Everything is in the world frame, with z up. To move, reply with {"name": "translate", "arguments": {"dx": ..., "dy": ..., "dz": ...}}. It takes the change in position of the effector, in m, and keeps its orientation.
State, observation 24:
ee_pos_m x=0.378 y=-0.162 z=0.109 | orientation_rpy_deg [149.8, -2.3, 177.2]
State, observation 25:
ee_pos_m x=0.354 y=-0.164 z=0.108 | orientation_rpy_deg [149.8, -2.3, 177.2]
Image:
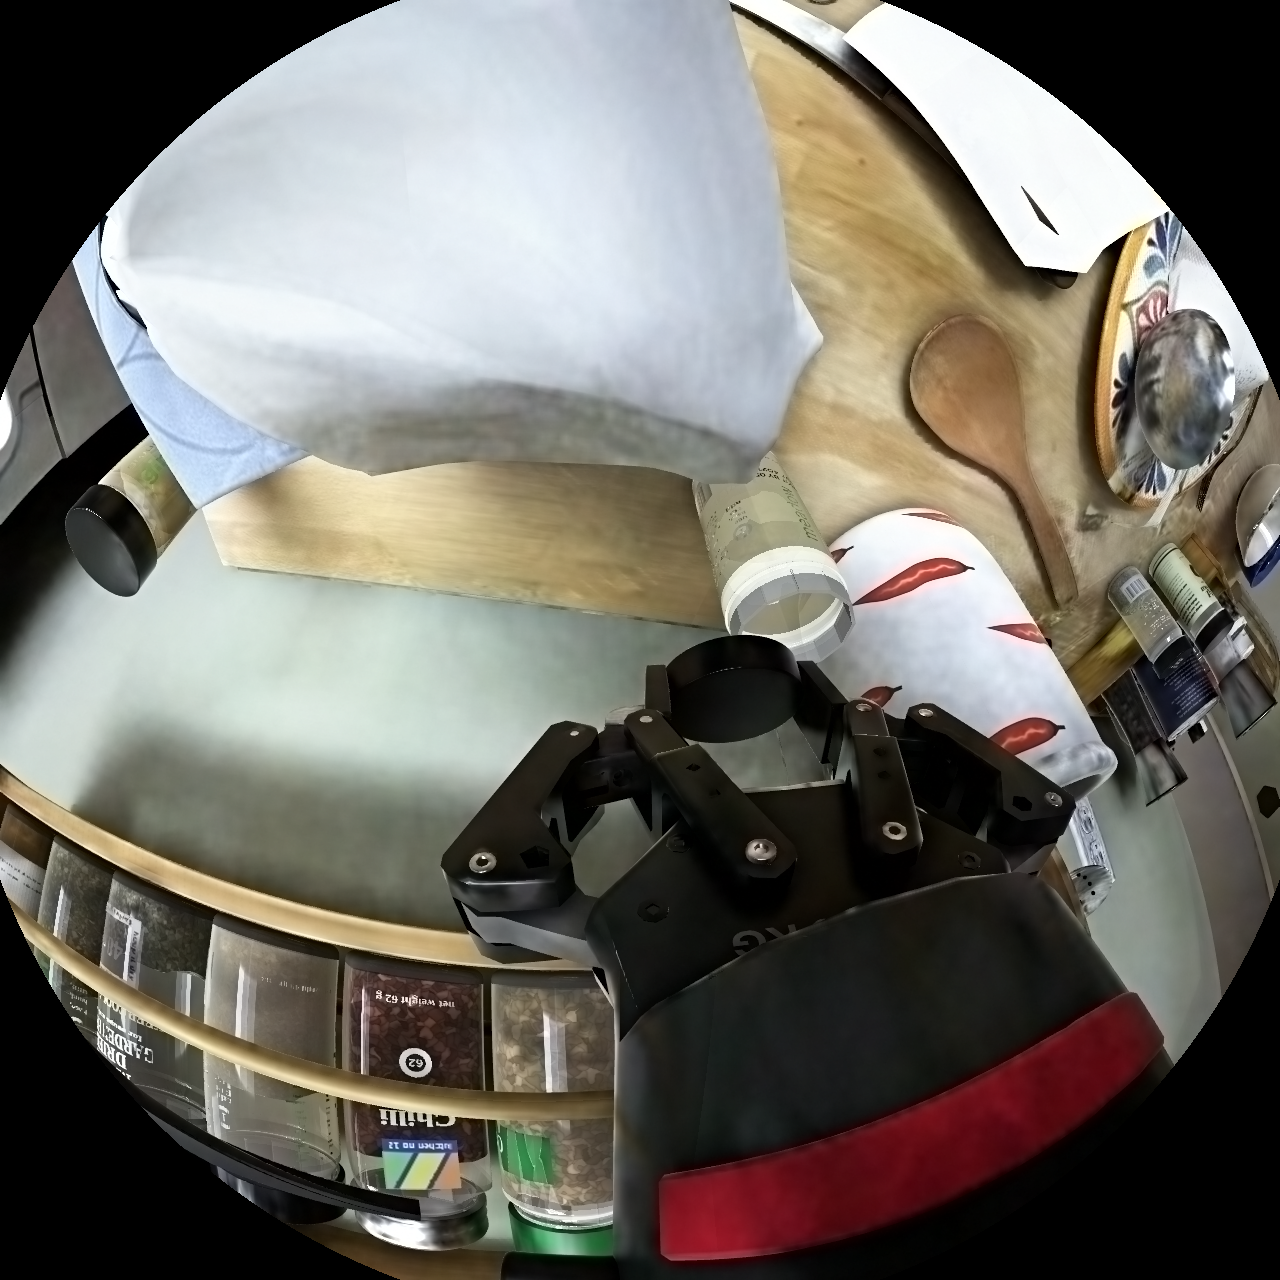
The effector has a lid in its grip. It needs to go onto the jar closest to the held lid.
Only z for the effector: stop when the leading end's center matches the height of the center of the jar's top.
{"name": "translate", "arguments": {"dx": 0.000, "dy": 0.000, "dz": -0.004}}
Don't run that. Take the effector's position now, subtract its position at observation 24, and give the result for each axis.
x=-0.024 y=-0.002 z=-0.001
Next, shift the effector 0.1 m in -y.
{"name": "translate", "arguments": {"dx": 0.000, "dy": -0.100, "dz": 0.000}}
